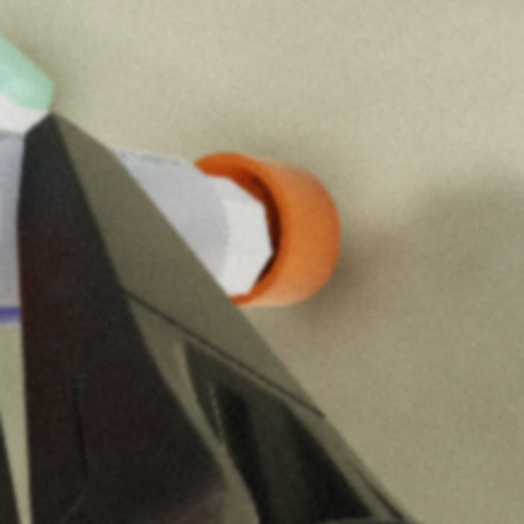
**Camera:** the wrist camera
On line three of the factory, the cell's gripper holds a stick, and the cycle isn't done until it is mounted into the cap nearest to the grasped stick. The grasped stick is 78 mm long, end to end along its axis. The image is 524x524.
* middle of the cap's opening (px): (223, 228)
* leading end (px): (218, 238)
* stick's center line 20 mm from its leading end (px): (146, 234)
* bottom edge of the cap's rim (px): (221, 295)
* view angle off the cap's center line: 28 deg
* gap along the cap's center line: 3 mm
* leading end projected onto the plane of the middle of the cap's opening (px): (226, 239)
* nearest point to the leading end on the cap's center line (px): (215, 227)
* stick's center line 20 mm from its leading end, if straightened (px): (144, 234)

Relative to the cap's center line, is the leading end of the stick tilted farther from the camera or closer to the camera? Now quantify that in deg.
1 deg farther

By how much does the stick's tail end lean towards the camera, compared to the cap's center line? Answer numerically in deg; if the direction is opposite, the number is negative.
+1

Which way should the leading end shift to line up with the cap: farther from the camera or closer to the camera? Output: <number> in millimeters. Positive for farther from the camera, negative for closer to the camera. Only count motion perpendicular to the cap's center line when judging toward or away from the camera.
0

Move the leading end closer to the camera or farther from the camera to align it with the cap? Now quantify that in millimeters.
0 mm

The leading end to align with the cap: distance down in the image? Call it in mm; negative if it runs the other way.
-1

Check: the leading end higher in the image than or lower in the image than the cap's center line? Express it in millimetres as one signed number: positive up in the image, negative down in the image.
-1
